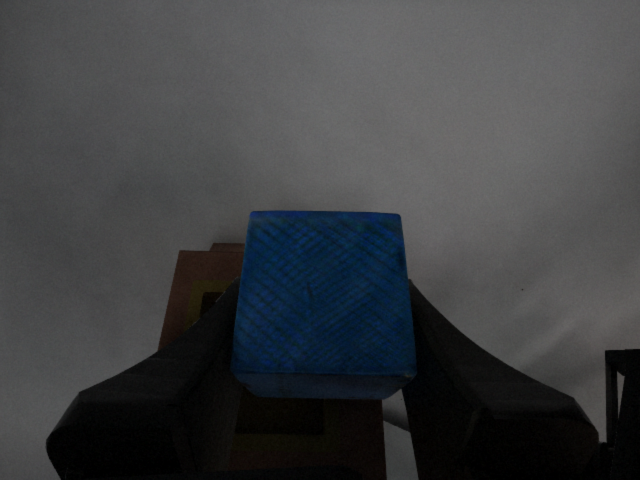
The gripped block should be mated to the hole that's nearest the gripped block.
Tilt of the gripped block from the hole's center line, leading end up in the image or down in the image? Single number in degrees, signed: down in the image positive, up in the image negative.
0
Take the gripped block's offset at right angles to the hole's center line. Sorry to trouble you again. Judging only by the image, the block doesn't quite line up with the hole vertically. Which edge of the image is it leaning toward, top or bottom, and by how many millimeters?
Top, 9.7 mm
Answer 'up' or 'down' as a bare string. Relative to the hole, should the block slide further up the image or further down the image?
down
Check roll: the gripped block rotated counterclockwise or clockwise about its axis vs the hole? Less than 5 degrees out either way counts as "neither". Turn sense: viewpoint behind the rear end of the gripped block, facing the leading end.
neither
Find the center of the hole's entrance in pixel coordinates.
(259, 357)
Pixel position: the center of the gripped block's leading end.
(322, 331)
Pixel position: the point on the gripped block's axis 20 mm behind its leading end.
(322, 315)
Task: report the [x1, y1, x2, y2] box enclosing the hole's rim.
[179, 291, 325, 435]
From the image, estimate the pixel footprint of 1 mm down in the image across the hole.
2.6
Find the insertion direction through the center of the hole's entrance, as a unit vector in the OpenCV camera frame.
[-0.03, 0.49, 0.87]
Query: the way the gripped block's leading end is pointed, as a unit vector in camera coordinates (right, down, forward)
[-0.01, 0.49, 0.87]
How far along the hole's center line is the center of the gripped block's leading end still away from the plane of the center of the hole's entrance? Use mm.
Unclear when looking along the axis: roughly 0 to 8 mm. A side view would help.
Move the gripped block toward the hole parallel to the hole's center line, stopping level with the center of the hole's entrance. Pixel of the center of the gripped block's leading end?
(321, 333)
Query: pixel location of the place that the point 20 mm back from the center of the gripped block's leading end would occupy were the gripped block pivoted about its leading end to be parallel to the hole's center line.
(323, 315)
